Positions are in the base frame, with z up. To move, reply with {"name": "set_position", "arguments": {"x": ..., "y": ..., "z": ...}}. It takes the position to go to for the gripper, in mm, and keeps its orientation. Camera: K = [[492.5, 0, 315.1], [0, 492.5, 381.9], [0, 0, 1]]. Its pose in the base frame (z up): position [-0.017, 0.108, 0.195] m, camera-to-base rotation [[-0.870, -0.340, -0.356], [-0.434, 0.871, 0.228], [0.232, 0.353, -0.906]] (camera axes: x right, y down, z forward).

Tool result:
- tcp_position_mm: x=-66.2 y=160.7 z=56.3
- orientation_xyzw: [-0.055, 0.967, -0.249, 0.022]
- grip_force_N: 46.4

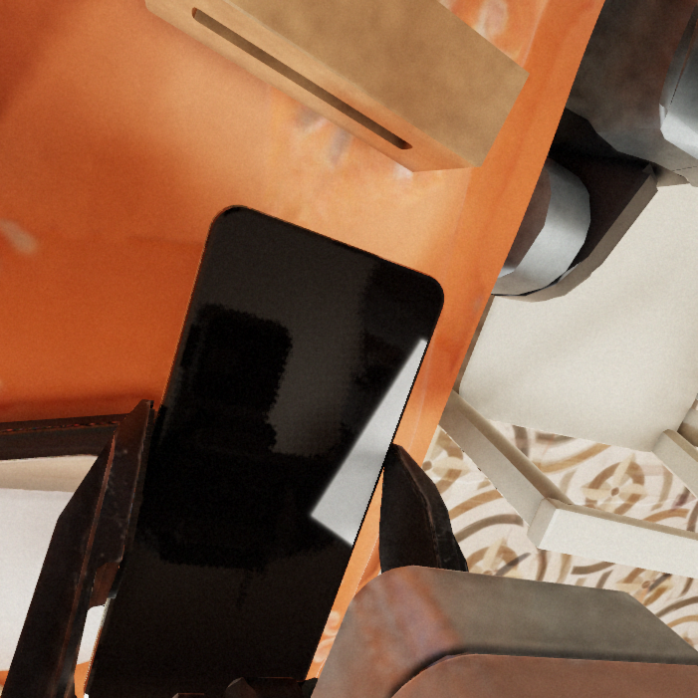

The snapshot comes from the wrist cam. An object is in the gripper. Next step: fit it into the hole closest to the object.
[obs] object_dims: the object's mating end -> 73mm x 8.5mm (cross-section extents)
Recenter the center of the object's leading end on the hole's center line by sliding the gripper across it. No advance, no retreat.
{"name": "set_position", "arguments": {"x": -44.6, "y": 160.7, "z": 25.5}}

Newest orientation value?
[-0.055, 0.967, -0.249, 0.022]

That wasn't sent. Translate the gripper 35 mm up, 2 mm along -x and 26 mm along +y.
{"name": "set_position", "arguments": {"x": -68.2, "y": 186.7, "z": 91.3}}
